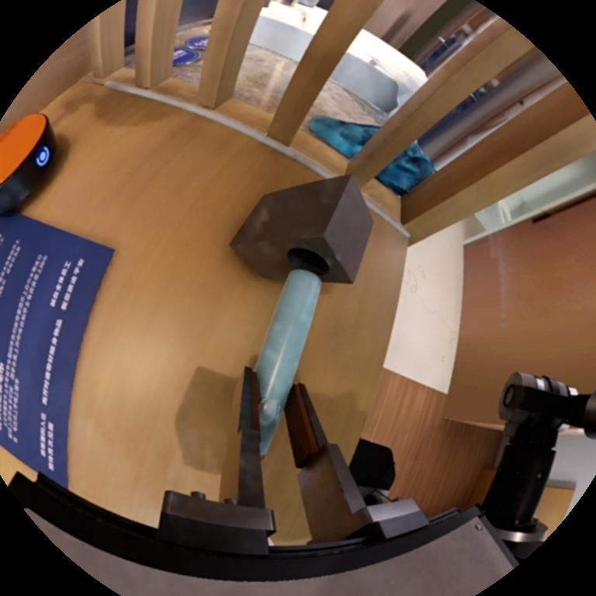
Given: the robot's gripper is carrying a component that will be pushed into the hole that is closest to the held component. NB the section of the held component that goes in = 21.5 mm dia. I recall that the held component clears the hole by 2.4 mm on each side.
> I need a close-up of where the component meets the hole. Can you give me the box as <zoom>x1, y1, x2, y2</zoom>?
<zoom>160, 210, 390, 440</zoom>
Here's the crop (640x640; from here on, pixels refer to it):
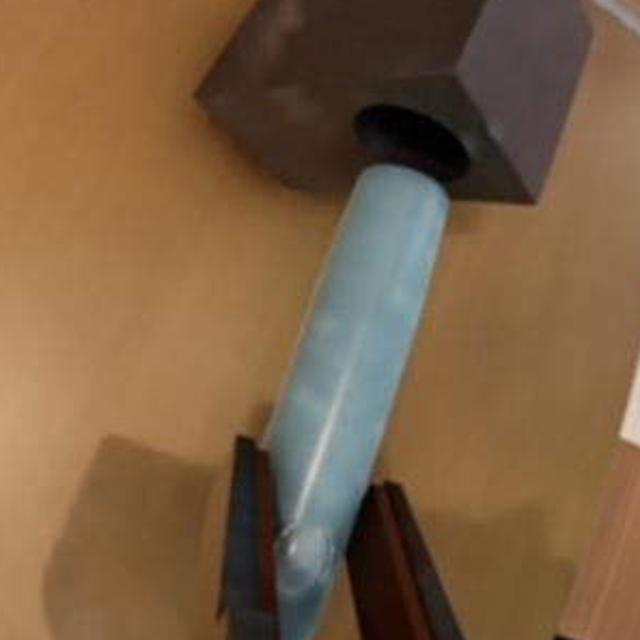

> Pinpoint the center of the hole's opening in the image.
[410, 145]

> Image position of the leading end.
[407, 180]

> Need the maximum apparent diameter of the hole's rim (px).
127

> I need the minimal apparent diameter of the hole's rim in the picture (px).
61

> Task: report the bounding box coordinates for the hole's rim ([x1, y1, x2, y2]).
[353, 104, 470, 182]

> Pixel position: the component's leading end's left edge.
[365, 166]

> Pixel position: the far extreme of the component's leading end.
[400, 193]

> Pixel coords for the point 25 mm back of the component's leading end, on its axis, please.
[370, 292]

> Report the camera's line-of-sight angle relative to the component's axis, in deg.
71

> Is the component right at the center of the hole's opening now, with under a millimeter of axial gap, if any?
no

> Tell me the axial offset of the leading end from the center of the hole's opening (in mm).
5

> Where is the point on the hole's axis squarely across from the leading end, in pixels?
[401, 166]

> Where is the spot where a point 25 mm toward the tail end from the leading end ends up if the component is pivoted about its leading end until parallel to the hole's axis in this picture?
[359, 284]

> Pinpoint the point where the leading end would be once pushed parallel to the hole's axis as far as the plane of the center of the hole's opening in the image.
[416, 160]

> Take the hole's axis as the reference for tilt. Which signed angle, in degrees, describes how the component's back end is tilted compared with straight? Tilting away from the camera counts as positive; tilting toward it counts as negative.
+7°

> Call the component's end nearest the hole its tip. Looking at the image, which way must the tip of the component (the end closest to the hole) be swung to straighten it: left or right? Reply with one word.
right

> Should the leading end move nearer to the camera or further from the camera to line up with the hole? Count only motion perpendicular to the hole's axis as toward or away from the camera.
nearer

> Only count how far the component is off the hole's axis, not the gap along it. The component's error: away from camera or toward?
Away from the camera.

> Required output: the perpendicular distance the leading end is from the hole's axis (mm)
5
